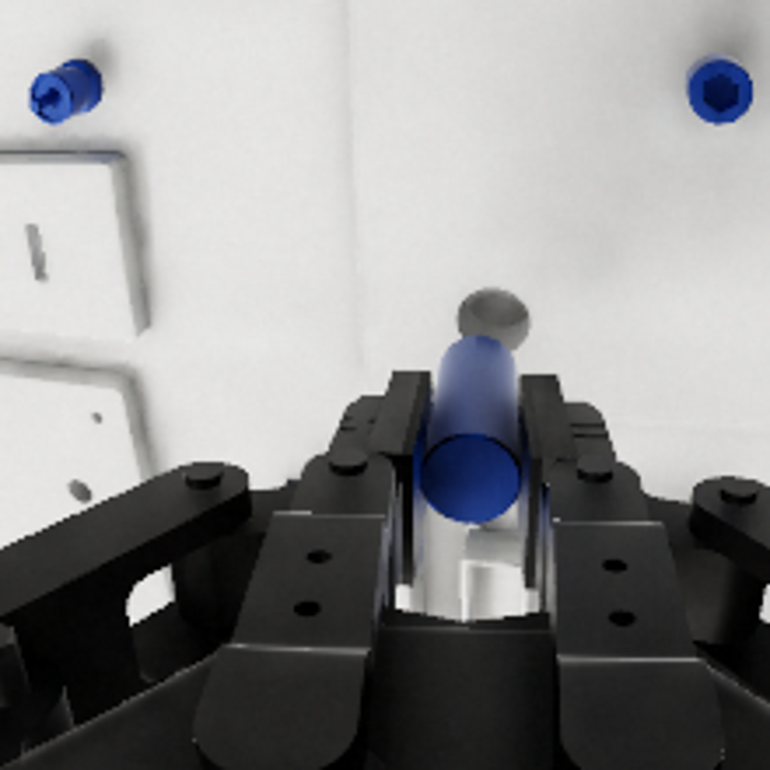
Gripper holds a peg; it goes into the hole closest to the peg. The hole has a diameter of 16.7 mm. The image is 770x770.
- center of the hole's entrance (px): (493, 321)
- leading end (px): (477, 371)
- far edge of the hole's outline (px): (485, 353)
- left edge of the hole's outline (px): (457, 312)
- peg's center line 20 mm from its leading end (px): (475, 409)
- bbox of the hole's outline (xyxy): [456, 288, 530, 354]
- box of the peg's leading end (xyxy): [438, 334, 516, 407]
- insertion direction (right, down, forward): [0.14, -0.43, 0.89]
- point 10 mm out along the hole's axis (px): (488, 342)
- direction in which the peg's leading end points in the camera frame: [0.03, -0.27, 0.96]
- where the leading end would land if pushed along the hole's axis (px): (491, 322)
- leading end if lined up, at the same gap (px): (480, 370)
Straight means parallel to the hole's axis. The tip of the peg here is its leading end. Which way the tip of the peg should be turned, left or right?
It should be turned to the right.
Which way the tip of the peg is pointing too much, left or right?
It points too much to the left.
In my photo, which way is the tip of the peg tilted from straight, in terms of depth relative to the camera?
Away from the camera
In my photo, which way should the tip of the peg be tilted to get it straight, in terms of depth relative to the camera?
Toward the camera
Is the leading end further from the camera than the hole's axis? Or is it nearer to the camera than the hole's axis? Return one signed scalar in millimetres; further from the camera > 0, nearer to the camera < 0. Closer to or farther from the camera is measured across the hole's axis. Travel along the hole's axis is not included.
0
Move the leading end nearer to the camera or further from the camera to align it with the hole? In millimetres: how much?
0 mm
